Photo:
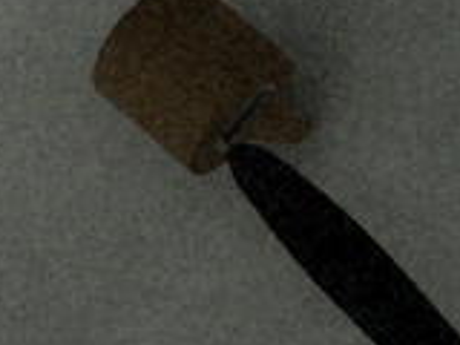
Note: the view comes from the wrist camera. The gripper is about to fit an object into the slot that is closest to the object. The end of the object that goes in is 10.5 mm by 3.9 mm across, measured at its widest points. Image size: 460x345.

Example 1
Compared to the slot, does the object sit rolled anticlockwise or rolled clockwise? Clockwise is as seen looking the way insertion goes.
Anticlockwise
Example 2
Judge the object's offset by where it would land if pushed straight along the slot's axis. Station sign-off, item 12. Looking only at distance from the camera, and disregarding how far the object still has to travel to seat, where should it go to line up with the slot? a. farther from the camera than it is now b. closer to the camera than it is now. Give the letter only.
a
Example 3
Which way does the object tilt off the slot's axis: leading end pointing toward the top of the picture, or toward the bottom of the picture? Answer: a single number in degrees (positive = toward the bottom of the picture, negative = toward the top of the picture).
-4.0
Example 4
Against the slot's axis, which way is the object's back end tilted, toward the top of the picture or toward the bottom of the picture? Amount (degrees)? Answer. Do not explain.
Down, 4.0°
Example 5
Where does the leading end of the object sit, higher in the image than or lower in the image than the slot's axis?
Lower
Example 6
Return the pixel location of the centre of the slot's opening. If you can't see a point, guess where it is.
(243, 117)
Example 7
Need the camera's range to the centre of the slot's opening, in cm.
17.5 cm
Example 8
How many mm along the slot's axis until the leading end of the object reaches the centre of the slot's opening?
3.5 mm
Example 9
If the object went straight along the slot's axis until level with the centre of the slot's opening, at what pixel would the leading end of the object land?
(217, 135)
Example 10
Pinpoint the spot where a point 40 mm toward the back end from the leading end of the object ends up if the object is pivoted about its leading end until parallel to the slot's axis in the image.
(400, 294)
